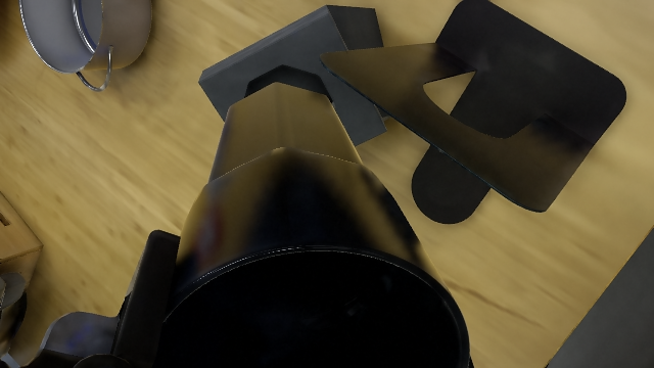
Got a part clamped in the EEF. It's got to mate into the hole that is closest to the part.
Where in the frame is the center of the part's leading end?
[283, 142]

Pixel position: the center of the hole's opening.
[287, 111]

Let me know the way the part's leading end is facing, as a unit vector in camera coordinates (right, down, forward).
[-0.11, -0.49, 0.86]

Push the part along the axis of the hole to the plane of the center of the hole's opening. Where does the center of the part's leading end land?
[284, 67]

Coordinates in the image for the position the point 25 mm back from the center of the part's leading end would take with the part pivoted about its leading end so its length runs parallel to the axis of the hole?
[283, 169]

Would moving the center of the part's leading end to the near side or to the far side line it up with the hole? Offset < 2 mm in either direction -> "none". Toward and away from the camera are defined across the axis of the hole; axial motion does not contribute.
far side

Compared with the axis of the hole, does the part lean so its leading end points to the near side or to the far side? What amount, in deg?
0°

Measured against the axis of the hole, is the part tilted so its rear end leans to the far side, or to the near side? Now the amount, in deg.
0°

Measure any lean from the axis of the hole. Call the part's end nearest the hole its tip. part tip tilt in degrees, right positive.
-3

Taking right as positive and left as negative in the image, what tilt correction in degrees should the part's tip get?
3°
